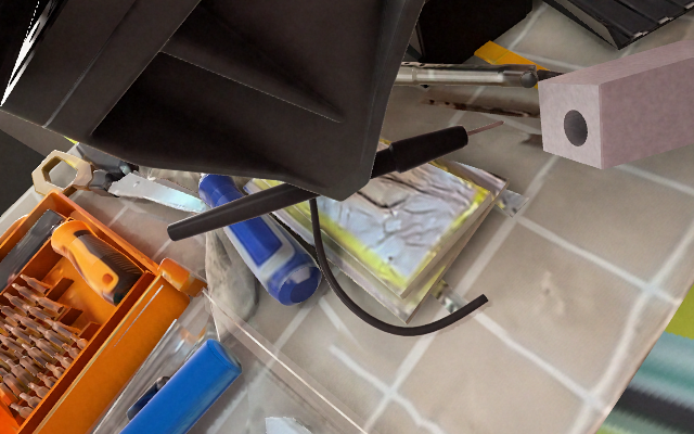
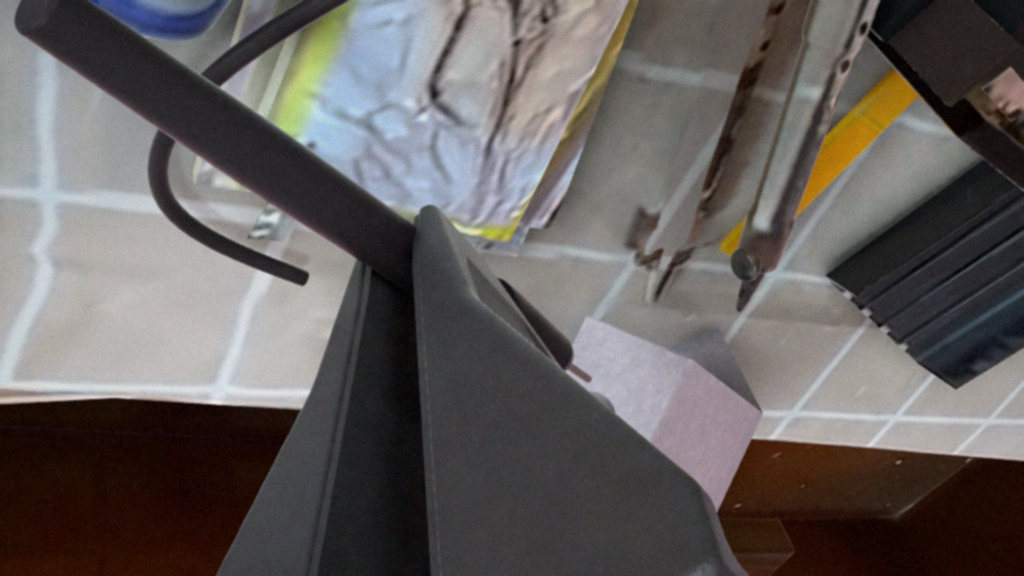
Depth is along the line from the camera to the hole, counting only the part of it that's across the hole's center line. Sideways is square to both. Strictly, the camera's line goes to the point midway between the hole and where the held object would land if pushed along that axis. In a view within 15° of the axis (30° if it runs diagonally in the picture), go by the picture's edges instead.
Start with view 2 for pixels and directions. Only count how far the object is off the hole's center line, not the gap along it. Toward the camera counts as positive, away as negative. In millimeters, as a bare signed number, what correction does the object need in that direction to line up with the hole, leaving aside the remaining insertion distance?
-6
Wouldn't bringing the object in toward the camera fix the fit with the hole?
No
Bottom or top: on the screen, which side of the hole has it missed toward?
top
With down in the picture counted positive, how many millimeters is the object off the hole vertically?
-7 mm
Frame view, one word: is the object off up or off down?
up
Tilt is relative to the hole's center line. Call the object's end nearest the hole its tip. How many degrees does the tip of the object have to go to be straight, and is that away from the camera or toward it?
3°, away from the camera
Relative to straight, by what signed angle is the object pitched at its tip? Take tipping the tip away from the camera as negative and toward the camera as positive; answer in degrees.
+3°
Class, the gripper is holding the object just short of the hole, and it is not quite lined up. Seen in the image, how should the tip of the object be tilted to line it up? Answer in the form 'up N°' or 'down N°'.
up 3°
